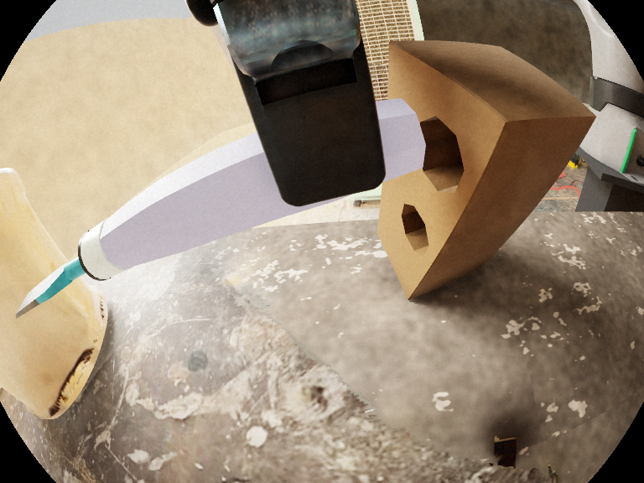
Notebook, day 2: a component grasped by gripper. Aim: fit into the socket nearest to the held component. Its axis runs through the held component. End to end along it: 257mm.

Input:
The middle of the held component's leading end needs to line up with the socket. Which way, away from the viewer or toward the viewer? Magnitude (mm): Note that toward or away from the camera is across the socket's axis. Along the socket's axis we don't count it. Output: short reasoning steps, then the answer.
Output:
Leading end at [407, 134], socket at [437, 155]
Gap along the axis ≈ 11.4 mm
Pushed straight in, it lands at [441, 128]
Its miss has a component of 10.7 px toward the viewer
Scale that way ≈ 1.86 px/mm
Offset = 10.7 / 1.86 = 5.8 mm
So: 5.8 mm away

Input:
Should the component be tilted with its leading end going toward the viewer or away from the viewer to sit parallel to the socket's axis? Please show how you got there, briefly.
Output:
Leading end at [407, 134]
50 mm back along its center line: [227, 191]
If it were straight, that would be at [220, 191]
The difference has a component of 5.7 px away from the viewer
At about 1.06 px/mm, that's 5.7 / 1.06 = 5.4 mm
Its rear end leans asin(5.4 / 50) = 6° that way, so its leading end points toward the viewer
So: Away

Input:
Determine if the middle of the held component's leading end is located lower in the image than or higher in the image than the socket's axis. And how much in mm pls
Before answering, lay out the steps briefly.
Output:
Leading end at [407, 134], socket at [437, 155]
Gap along the axis ≈ 11.4 mm
Pushed straight in, it lands at [441, 128]
Its miss has a component of 26.2 px toward the top of the picture
Scale that way ≈ 3.41 px/mm
Offset = 26.2 / 3.41 = 7.7 mm
So: 7.7 mm higher
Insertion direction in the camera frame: [0.95, -0.31, 0.03]
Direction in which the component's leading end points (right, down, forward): [0.95, -0.30, -0.07]
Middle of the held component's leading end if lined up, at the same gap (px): [406, 163]
